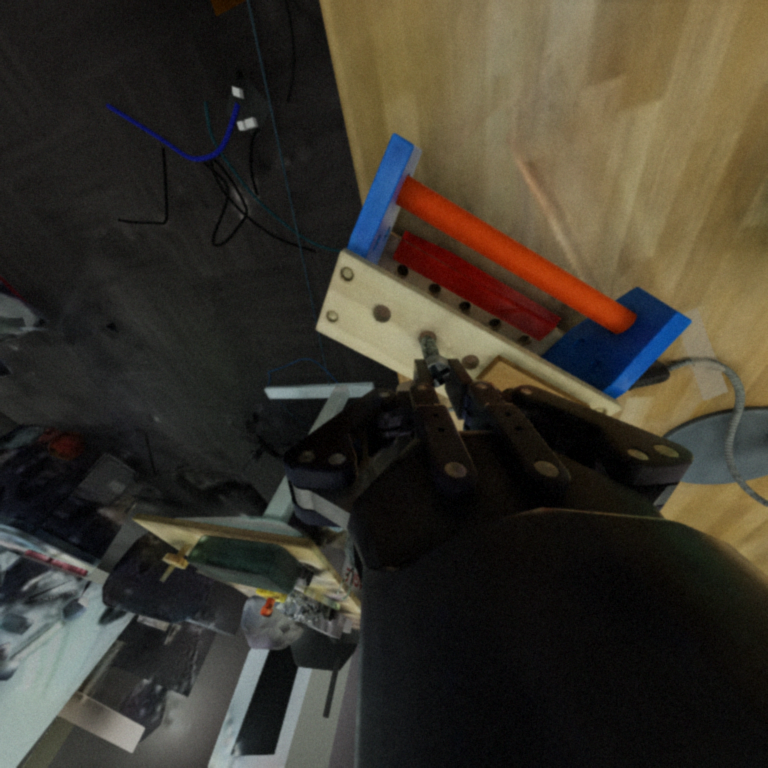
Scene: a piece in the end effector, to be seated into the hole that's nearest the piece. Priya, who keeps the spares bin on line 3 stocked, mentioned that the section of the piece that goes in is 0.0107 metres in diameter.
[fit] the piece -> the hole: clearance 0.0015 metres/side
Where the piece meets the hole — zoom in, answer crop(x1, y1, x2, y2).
crop(390, 300, 490, 400)
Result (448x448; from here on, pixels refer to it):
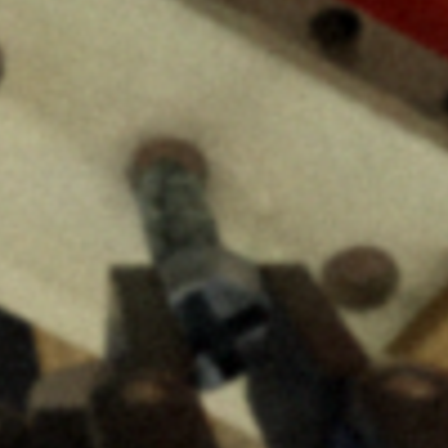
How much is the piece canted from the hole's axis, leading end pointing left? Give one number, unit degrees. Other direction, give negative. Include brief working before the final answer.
Leading end at (163, 175)
50 mm back along its center line: (211, 331)
If it were straight, that would be at (132, 348)
The difference has a component of 74.2 px right
At about 7.31 px/mm, that's 74.2 / 7.31 = 10.2 mm
Its rear end leans asin(10.2 / 50) = 12° that way, so its leading end points left
Final answer: 12
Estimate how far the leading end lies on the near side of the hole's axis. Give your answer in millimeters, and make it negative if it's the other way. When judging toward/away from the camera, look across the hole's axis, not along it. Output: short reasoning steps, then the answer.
Leading end at (163, 175), hole at (168, 174)
Gap along the axis ≈ 4.7 mm
Pushed straight in, it lands at (165, 162)
Its miss has a component of 11.5 px to the near side
Scale that way ≈ 5.11 px/mm
Offset = 11.5 / 5.11 = 2.3 mm
Final answer: 2.3
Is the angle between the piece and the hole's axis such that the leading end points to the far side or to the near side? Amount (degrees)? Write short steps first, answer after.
Leading end at (163, 175)
50 mm back along its center line: (211, 331)
If it were straight, that would be at (132, 348)
The difference has a component of 23.7 px to the near side
At about 5.83 px/mm, that's 23.7 / 5.83 = 4.1 mm
Its rear end leans asin(4.1 / 50) = 5° that way, so its leading end points to the far side
Final answer: Far side, 5 degrees
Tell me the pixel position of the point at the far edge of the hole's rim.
(162, 208)
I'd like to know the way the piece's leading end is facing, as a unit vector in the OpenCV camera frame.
[0.00, -0.57, 0.82]
